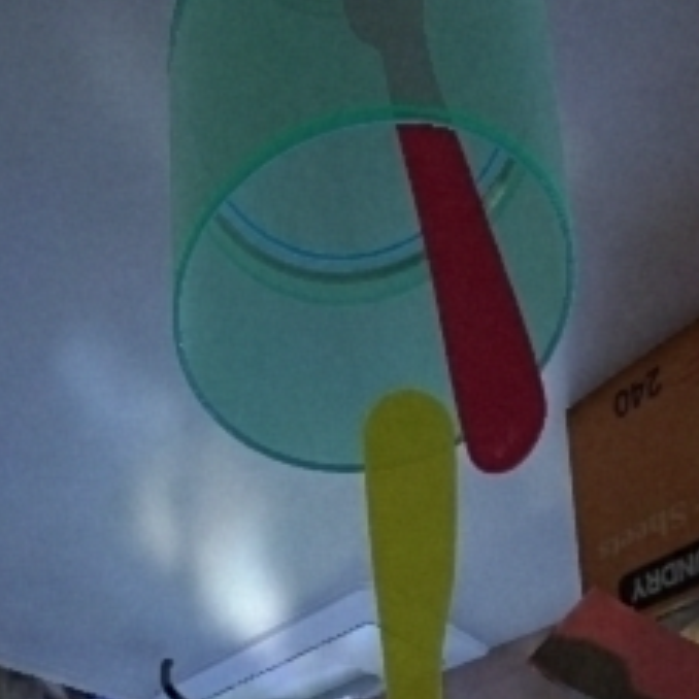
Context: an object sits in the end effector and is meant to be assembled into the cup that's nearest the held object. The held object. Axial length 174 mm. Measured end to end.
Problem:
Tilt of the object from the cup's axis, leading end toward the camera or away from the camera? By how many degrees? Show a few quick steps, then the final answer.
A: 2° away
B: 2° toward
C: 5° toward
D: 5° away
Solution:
If it were straight, the object would be seen about 49° from end-on
It's seen about 54° from end-on
Its tail end leans 54 - 49 = 5° away from the camera, so its leading end points toward the camera
=> C
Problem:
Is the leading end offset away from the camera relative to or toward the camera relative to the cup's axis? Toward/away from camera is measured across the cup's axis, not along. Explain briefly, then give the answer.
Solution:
Leading end at [406, 391], cup at [370, 338]
Gap along the axis ≈ 0.3 mm
Pushed straight in, it lands at [406, 390]
Its miss has a component of 57.2 px away from the camera
Scale that way ≈ 3.61 px/mm
Offset = 57.2 / 3.61 = 15.8 mm
=> Away
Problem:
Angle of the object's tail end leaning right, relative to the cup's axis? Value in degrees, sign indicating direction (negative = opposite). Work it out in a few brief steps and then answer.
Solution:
Leading end at [406, 391]
50 mm back along its center line: [415, 597]
If it were straight, that would be at [418, 588]
The difference has a component of 4.0 px left
At about 4.41 px/mm, that's 4.0 / 4.41 = 0.9 mm
Its tail end leans asin(0.9 / 50) = 1° that way, so its leading end points right
=> -1
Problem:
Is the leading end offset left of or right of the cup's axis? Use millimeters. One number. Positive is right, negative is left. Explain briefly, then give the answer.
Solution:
Leading end at [406, 391], cup at [370, 338]
Gap along the axis ≈ 0.3 mm
Pushed straight in, it lands at [406, 390]
Its miss has a component of 32.8 px right
Scale that way ≈ 4.48 px/mm
Offset = 32.8 / 4.48 = 7.3 mm
=> 7.3
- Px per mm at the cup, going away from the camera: 3.9
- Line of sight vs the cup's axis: 46°
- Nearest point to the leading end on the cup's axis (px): [370, 339]
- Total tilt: 5°
